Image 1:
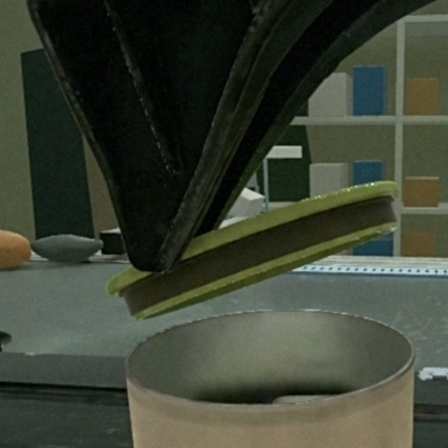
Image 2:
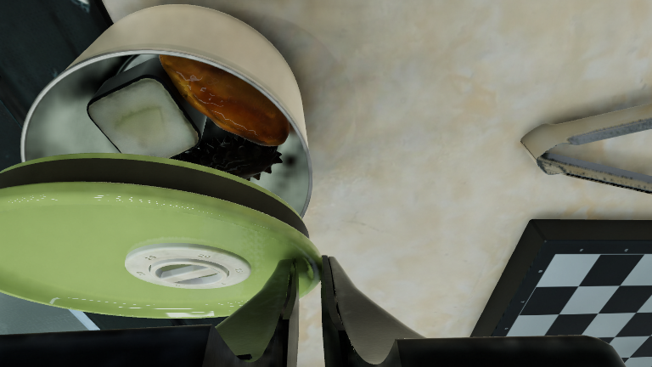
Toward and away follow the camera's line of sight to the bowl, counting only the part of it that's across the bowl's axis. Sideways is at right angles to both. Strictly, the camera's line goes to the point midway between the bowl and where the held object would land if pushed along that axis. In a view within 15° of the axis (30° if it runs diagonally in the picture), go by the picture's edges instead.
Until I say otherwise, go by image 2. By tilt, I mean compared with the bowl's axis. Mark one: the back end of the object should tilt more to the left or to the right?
left
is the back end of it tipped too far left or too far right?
right
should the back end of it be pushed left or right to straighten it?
left
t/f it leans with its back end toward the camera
false
